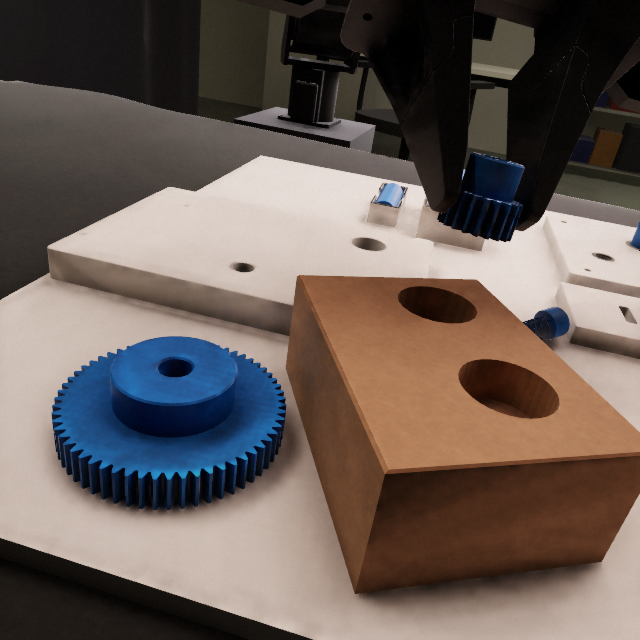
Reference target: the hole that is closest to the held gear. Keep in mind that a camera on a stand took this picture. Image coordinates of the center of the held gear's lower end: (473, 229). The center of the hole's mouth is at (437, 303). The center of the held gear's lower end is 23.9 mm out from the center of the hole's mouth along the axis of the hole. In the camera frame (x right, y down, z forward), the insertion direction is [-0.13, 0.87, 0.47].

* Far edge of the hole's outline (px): (441, 288)
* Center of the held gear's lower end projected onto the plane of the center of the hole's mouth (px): (453, 301)
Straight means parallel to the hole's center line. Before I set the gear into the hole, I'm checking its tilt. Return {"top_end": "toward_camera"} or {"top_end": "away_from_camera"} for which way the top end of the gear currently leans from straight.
{"top_end": "away_from_camera"}
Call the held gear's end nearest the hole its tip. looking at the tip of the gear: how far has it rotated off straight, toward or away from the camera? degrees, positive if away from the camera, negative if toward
-7°
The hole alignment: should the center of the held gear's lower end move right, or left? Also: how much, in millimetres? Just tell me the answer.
Left, 4.7 mm
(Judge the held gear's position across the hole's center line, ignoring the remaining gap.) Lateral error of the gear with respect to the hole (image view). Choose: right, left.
Right
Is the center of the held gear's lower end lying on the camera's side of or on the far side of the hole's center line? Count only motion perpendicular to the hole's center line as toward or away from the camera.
Far side
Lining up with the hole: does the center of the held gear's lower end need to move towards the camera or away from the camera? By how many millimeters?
Towards, 4.7 mm
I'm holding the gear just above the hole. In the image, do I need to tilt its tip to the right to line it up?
Yes
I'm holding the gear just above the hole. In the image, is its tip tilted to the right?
No
